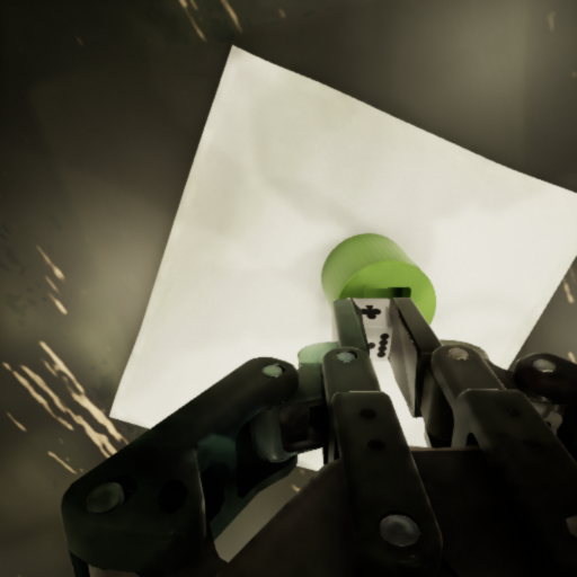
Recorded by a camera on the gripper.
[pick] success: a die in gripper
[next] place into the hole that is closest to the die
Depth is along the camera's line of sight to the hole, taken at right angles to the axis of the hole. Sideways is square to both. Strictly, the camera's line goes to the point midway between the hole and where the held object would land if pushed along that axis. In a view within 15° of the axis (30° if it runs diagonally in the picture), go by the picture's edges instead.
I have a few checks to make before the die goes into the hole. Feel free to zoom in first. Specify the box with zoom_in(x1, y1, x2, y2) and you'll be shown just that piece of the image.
zoom_in(300, 200, 470, 370)
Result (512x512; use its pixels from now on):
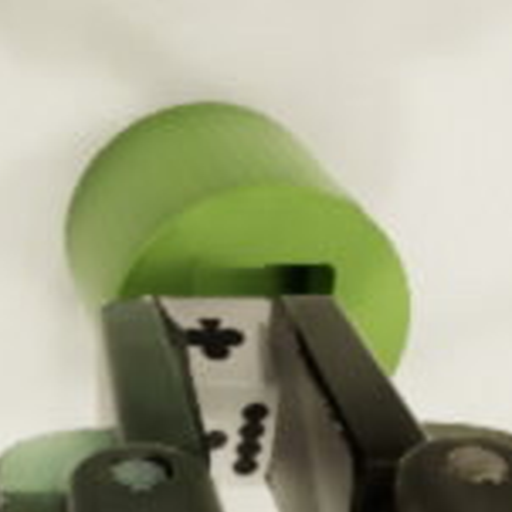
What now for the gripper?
Swing the die's back end 10.7° right and 11.4° to the near side, pivoting on its leading end. Move the die 7.4 mm right and 4.4 mm to the far side. Then slide it straight in.
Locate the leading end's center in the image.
(195, 345)
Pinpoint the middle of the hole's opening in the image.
(259, 333)
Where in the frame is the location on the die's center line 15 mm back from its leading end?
(214, 435)
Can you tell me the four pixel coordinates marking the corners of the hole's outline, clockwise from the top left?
(193, 268), (336, 263), (323, 394), (185, 401)
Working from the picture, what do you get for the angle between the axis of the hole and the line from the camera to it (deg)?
30.0°
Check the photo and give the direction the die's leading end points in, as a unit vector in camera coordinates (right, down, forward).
[-0.02, -0.62, 0.79]
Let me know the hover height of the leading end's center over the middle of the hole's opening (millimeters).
2.9 mm
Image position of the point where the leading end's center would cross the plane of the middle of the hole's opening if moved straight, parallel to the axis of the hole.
(189, 335)
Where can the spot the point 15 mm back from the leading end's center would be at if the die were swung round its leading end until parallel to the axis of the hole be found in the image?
(226, 406)
